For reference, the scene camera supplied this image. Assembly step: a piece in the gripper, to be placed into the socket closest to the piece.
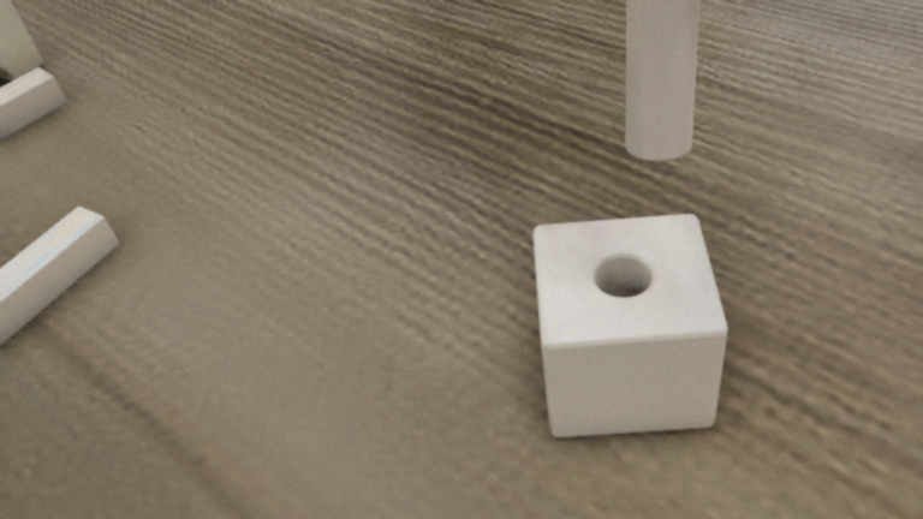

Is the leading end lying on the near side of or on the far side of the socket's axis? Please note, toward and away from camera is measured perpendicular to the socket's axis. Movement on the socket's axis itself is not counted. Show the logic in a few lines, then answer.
Leading end at (658, 147), socket at (623, 273)
Gap along the axis ≈ 33.2 mm
Pushed straight in, it lands at (651, 306)
Its miss has a component of 33.0 px to the near side
Scale that way ≈ 4.37 px/mm
Offset = 33.0 / 4.37 = 7.6 mm
Answer: near side
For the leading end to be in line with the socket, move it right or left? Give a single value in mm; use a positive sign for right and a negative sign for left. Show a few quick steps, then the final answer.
Leading end at (658, 147), socket at (623, 273)
Gap along the axis ≈ 33.2 mm
Pushed straight in, it lands at (651, 306)
Its miss has a component of 29.4 px right
Scale that way ≈ 6.05 px/mm
Offset = 29.4 / 6.05 = 4.9 mm
Answer: -4.9
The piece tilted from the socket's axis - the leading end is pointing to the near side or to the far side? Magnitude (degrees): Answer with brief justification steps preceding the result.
Leading end at (658, 147)
10 mm back along its center line: (660, 79)
If it were straight, that would be at (660, 86)
The difference has a component of 8.5 px to the far side
At about 4.38 px/mm, that's 8.5 / 4.38 = 1.9 mm
Its top leans asin(1.9 / 10) = 11° that way, so its leading end points to the near side
Answer: near side, 11°
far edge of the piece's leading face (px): (658, 133)
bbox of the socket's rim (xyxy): [593, 252, 653, 295]
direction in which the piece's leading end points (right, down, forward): [0.10, 0.83, 0.55]
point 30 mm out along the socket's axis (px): (623, 133)
